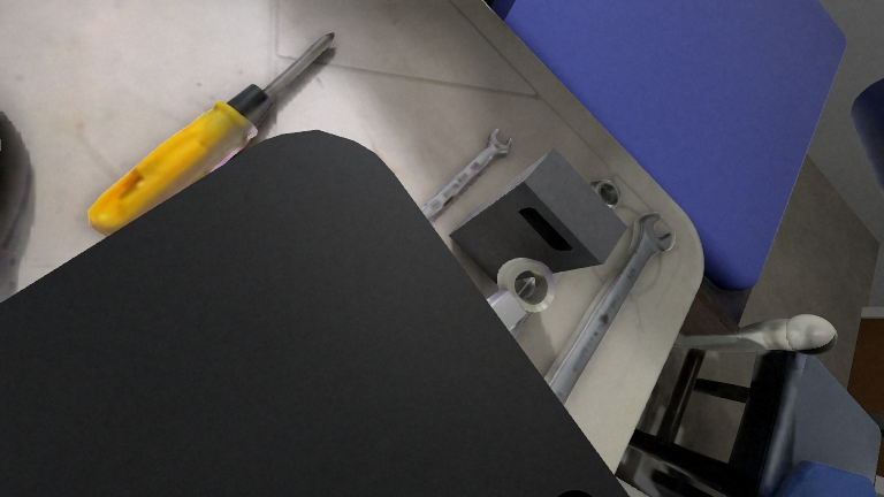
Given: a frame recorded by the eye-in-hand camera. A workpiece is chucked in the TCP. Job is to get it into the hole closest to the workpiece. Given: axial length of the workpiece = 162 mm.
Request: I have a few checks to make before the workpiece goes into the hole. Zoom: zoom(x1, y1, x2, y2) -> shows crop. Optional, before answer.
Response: zoom(470, 180, 680, 390)
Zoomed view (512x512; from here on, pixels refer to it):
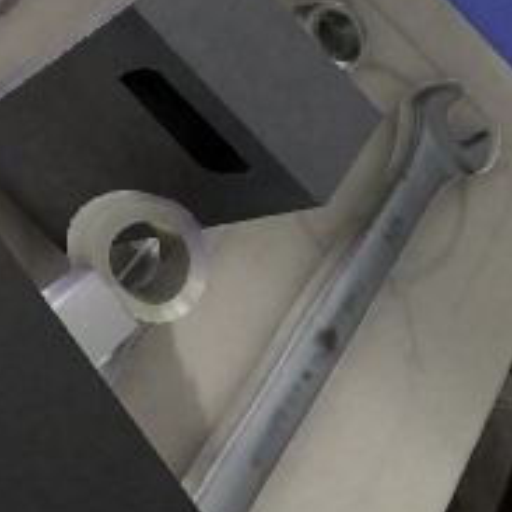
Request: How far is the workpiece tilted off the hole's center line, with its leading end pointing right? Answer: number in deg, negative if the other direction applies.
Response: 12
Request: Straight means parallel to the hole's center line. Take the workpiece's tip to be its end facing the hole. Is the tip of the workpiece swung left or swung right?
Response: It's swung right.
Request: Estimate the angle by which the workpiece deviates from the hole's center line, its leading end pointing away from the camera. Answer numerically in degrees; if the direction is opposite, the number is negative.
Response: -6
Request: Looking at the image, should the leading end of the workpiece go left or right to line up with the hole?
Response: left
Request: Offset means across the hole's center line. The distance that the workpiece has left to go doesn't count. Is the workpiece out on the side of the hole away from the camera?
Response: Yes
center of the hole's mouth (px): (182,122)
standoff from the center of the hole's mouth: 0.66 cm
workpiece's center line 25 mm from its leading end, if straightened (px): (108,324)
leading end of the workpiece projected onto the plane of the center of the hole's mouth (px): (206,191)
